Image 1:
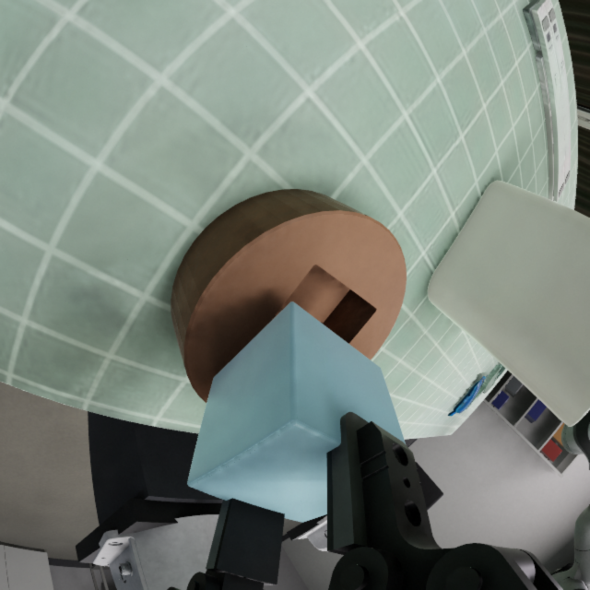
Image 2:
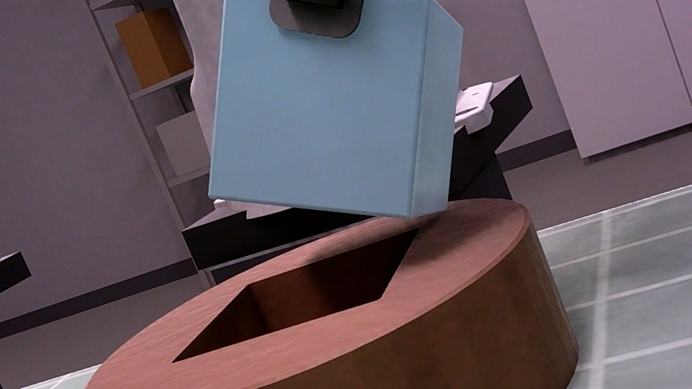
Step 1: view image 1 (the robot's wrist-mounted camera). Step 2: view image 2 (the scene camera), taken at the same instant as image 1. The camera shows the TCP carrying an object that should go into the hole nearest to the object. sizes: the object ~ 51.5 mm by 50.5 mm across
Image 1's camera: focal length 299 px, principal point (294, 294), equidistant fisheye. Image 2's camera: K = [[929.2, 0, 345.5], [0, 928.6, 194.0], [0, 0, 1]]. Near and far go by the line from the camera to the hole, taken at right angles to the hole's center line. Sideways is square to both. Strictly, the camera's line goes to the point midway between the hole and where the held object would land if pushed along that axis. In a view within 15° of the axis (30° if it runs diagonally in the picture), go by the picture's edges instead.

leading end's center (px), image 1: (296, 374)
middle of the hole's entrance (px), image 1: (313, 336)
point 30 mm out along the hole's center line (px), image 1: (350, 380)
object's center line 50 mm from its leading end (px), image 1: (299, 485)
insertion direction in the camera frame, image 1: [-0.46, -0.51, 0.72]
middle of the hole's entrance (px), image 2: (304, 290)
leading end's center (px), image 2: (335, 205)
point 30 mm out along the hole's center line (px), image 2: (259, 183)
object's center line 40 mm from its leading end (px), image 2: (349, 52)
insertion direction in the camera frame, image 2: [0.37, 0.92, 0.15]
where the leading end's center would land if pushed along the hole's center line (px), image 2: (358, 261)
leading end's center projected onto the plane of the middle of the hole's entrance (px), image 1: (279, 350)
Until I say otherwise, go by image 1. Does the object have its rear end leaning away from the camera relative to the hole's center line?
no
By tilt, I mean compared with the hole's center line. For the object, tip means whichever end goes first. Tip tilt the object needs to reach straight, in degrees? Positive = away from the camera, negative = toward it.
-18°
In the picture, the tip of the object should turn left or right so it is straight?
left
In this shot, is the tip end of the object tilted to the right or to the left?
It's tilted to the right.
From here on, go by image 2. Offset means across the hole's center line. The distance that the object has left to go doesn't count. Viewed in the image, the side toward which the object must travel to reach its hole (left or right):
Left
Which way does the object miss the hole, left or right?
right
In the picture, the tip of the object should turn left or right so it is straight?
right
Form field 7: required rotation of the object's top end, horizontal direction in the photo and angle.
Left, 27°
